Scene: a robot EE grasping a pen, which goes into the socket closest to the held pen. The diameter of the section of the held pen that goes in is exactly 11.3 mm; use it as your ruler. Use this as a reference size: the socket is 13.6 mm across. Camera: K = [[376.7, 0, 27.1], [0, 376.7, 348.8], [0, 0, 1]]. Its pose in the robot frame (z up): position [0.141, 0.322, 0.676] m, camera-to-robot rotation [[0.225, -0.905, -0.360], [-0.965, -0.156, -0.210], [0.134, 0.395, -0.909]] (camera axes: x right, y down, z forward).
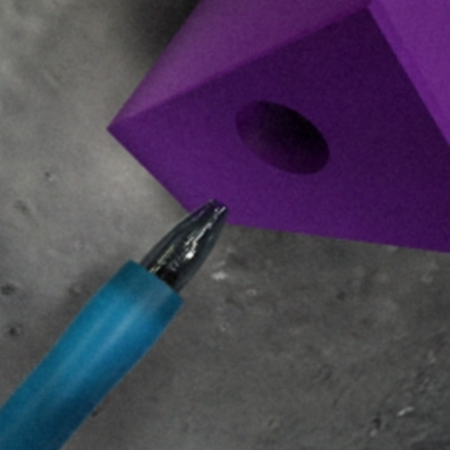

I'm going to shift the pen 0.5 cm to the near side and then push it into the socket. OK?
Not yet. That move goes the wrong way. Move the pen 0.5 cm to the far side. Then slide it straight in.
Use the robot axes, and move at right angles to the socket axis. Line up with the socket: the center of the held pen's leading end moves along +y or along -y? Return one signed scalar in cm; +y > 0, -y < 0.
-0.2
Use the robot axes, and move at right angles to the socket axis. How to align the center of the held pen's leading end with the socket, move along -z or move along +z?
-z
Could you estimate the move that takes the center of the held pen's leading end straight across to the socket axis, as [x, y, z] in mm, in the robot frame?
[-1.0, -2.2, -4.1]
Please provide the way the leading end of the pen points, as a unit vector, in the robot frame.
[0.91, -0.42, -0.01]
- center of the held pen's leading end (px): (220, 206)
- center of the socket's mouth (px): (279, 140)
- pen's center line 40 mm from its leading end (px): (34, 425)
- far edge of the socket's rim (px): (262, 159)
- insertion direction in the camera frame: [0.61, -0.76, -0.24]
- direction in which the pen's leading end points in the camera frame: [0.60, -0.76, -0.23]
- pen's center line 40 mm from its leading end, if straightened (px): (32, 423)
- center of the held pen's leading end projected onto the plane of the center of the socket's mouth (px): (292, 122)
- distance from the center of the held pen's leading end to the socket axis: 0.5 cm
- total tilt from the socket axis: 1°
